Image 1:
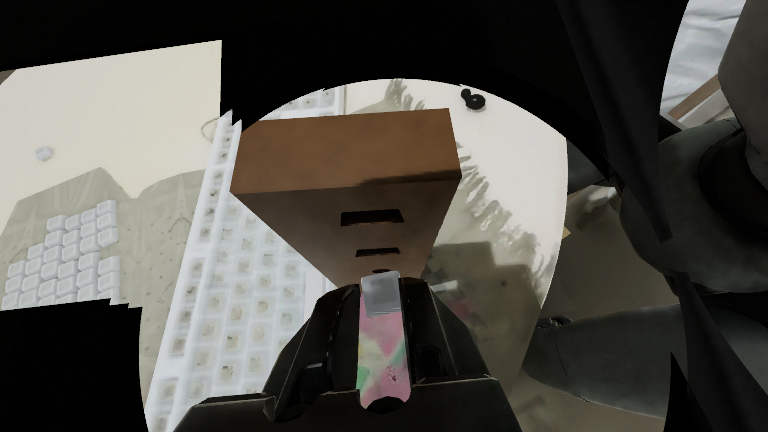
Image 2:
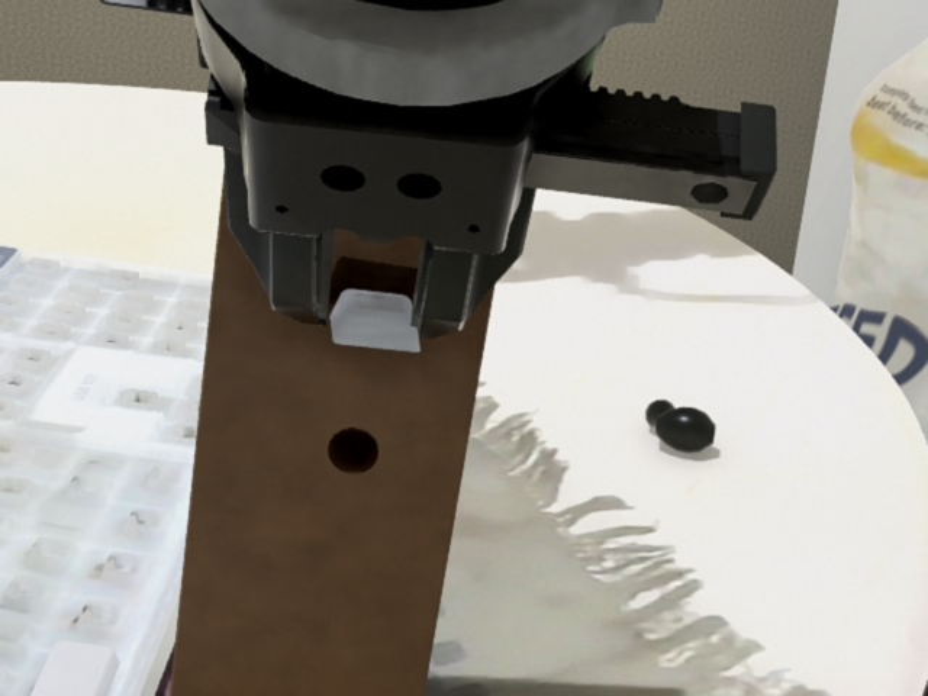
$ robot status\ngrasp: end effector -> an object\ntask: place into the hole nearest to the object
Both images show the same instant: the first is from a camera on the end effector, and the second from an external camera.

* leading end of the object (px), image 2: [373, 304]
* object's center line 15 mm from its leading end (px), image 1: [386, 309]
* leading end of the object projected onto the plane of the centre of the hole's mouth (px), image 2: [376, 290]
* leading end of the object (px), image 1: [379, 272]
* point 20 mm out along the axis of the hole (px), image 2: [368, 323]

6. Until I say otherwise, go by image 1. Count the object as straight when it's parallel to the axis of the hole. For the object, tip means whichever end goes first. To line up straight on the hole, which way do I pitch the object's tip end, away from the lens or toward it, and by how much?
Toward the lens, 3°

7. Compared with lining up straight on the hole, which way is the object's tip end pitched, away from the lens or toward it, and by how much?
Away from the lens, 3°
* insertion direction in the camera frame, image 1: [-0.05, -0.91, 0.41]
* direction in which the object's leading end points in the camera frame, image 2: [-0.12, -0.34, 0.93]
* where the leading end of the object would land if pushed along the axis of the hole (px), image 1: [378, 252]
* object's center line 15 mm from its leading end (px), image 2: [379, 330]

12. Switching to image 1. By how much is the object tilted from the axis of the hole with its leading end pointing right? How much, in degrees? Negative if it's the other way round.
-8

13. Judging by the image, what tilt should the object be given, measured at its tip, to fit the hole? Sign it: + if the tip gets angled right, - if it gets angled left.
8°

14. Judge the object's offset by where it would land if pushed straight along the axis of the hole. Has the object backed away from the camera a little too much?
Yes

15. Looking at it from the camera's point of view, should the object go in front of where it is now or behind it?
front
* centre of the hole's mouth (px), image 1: [377, 252]
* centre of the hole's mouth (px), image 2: [376, 287]
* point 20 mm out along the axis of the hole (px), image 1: [380, 301]
